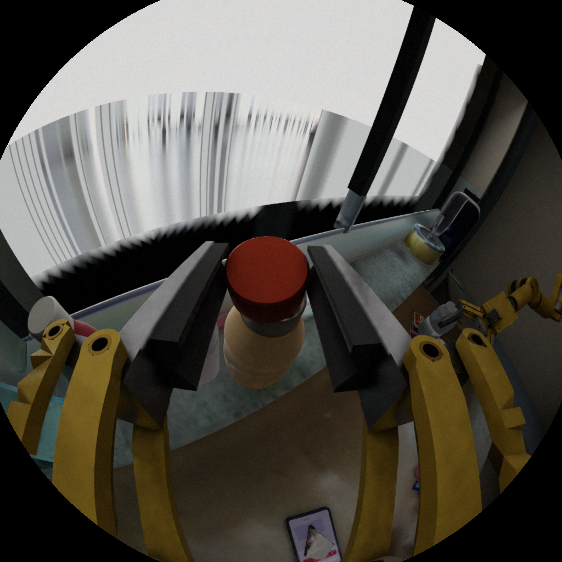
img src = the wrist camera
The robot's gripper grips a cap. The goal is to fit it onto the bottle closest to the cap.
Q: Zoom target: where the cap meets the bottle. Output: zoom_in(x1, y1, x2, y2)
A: zoom_in(200, 220, 350, 370)
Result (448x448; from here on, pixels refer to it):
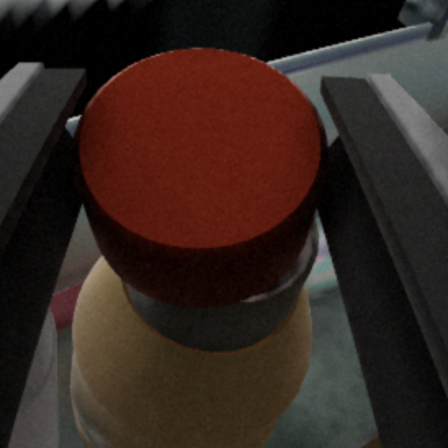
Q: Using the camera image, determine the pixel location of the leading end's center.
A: (200, 202)
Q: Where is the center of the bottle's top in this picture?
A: (226, 222)
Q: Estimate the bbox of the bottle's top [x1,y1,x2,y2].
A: [130, 151, 319, 308]
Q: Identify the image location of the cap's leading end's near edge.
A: (172, 305)
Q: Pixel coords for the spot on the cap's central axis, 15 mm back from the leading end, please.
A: (200, 155)
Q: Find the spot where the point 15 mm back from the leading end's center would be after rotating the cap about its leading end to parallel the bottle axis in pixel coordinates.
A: (215, 145)
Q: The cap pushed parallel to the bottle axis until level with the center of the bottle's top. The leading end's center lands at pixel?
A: (196, 218)
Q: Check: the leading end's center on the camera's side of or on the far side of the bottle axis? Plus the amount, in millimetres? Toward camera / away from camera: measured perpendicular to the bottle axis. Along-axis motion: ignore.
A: 1.2 mm to the camera's side
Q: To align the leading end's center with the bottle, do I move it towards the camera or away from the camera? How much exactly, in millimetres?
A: 1.2 mm away
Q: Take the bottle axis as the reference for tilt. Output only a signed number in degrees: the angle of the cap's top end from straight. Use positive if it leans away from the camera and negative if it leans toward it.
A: -11.2
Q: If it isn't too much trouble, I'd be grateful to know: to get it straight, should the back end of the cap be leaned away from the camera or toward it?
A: Away
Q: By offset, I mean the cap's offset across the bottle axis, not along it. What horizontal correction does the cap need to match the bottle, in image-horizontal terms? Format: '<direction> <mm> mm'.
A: right 5.6 mm
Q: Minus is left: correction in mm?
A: 5.6 mm
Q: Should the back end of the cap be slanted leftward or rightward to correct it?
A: It should be slanted rightward.
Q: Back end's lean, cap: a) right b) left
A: b
